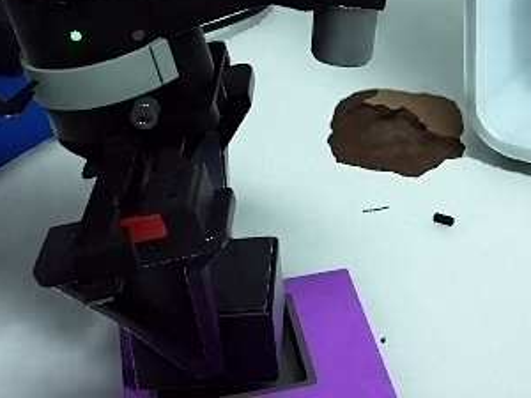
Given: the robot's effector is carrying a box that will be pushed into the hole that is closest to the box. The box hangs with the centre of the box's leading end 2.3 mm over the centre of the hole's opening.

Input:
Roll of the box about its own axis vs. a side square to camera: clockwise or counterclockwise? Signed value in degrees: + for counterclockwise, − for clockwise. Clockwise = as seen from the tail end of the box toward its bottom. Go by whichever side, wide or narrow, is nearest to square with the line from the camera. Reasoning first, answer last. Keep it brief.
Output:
Across its bottom, its midline runs from (147, 348) to (282, 339)
Square to the camera, that would run from (146, 356) to (281, 332)
So it's rolled about 10° clockwise
=> -10
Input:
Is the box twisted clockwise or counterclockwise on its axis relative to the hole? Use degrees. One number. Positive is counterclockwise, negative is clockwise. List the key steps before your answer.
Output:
Across its bottom, its midline runs from (147, 348) to (282, 339)
Matched to the hole, that would run from (146, 358) to (281, 330)
So it's rolled about 12° clockwise
=> -12
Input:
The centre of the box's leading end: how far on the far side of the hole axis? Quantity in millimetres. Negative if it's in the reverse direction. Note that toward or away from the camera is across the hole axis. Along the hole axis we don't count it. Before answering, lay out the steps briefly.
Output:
Bottom at (214, 344), hole at (226, 349)
Gap along the axis ≈ 2.3 mm
Pushed straight in, it lands at (215, 349)
Its miss has a component of 1.8 px away from the camera
Scale that way ≈ 1.72 px/mm
Offset = 1.8 / 1.72 = 1.0 mm
=> 1.0
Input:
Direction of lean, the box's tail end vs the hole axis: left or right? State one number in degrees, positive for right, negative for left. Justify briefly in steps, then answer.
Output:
Bottom at (214, 344)
10 mm back along its center line: (211, 321)
If it were straight, that would be at (212, 321)
The difference has a component of 0.7 px left
At about 2.77 px/mm, that's 0.7 / 2.77 = 0.3 mm
Its tail end leans asin(0.3 / 10) = 2° that way, so its bottom points right
=> -2
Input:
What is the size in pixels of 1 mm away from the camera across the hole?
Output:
1.7
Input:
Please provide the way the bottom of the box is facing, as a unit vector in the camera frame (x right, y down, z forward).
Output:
[0.05, 0.93, 0.36]
